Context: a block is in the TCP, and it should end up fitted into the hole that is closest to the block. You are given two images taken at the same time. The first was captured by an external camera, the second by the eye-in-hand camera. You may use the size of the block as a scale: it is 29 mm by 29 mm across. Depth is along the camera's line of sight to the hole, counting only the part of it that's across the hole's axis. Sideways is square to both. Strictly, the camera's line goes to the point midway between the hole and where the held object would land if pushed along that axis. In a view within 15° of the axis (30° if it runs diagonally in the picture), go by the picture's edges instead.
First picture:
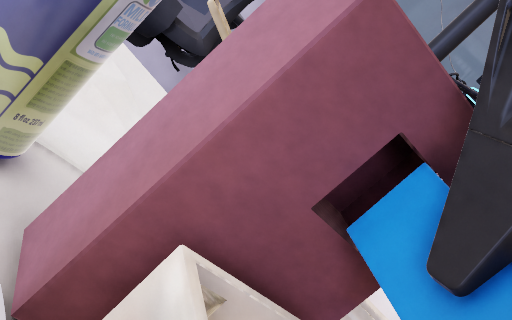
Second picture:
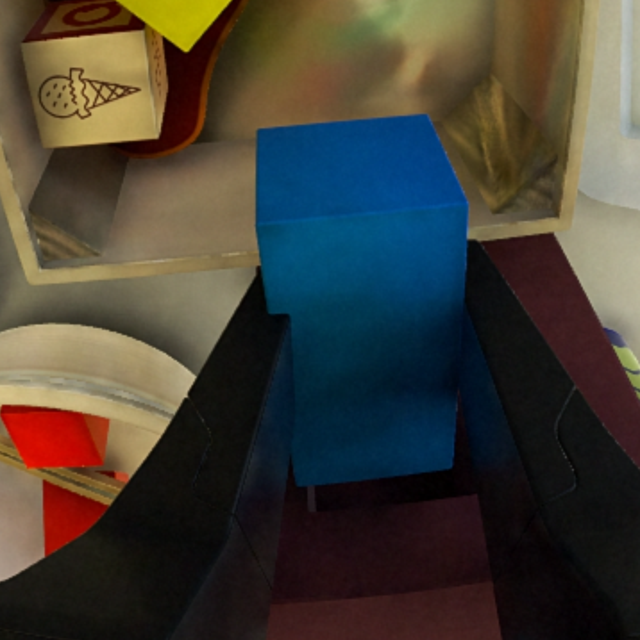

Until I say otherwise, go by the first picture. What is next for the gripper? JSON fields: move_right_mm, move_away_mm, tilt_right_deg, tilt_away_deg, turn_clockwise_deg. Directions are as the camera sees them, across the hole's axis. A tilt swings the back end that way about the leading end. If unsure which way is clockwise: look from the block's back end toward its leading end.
{"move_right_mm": -2.4, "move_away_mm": -4.1, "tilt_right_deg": 0, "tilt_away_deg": 0, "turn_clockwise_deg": 1}
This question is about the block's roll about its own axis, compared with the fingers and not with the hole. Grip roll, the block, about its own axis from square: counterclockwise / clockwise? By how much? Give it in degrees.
6° counterclockwise
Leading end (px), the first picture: [410, 221]
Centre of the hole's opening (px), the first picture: [386, 202]
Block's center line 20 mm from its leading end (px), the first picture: [445, 265]
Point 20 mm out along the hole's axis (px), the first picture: [416, 243]
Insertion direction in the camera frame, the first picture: [-0.23, -0.50, 0.84]
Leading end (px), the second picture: [365, 422]
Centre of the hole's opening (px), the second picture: [386, 438]
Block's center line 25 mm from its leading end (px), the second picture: [360, 329]
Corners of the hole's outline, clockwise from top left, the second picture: [302, 387], [452, 372], [484, 493], [308, 512]
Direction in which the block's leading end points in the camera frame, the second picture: [0.04, 0.86, 0.51]
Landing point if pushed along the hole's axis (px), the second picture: [367, 447]
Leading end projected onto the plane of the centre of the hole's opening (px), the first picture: [398, 205]
